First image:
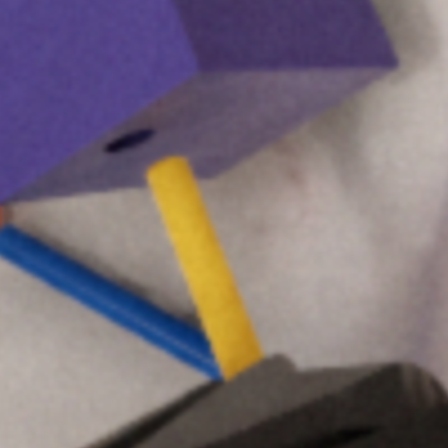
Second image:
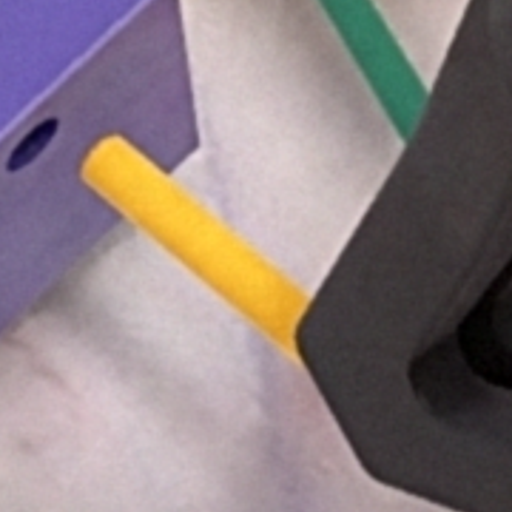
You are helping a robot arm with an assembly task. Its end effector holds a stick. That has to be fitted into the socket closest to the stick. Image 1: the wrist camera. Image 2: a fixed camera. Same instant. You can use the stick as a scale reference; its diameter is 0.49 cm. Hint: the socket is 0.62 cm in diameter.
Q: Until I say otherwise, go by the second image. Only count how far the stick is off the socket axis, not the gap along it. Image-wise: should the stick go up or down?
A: Down
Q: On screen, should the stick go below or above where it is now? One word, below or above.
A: below
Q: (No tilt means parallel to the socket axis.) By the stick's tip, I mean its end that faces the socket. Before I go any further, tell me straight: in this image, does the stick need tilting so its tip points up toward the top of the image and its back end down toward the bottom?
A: Yes
